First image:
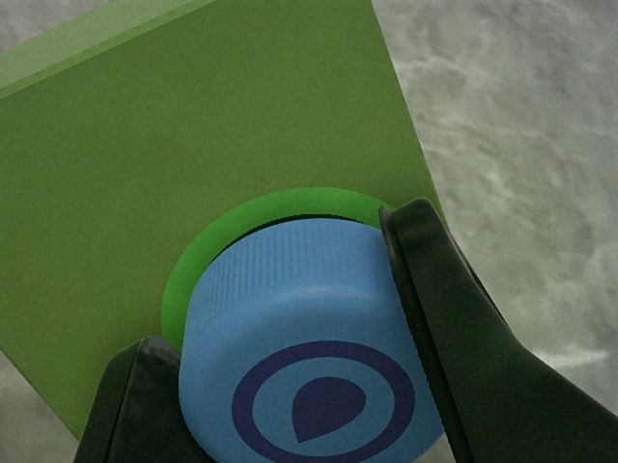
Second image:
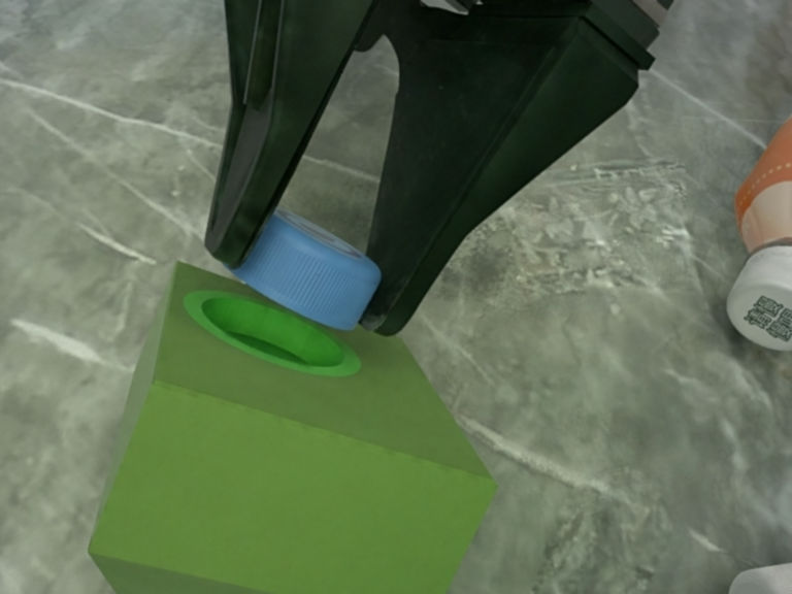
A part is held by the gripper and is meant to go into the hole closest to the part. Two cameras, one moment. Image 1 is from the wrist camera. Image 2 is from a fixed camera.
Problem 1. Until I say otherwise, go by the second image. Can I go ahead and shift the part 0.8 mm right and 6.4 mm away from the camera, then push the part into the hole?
Not yet. Tilt the part's back end 7 degrees left and 3 degrees toward the camera, pivoting on its leading end. Then make that move, and push it straight in.
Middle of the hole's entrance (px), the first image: [306, 316]
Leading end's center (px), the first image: [315, 326]
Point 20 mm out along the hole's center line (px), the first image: [331, 410]
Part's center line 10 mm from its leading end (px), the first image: [321, 383]
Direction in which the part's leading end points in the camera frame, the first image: [-0.05, -0.54, 0.84]
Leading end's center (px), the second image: [287, 290]
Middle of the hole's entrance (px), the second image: [274, 330]
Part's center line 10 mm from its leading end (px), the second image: [309, 250]
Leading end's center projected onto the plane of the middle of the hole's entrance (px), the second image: [268, 337]
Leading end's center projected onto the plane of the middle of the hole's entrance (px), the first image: [302, 279]
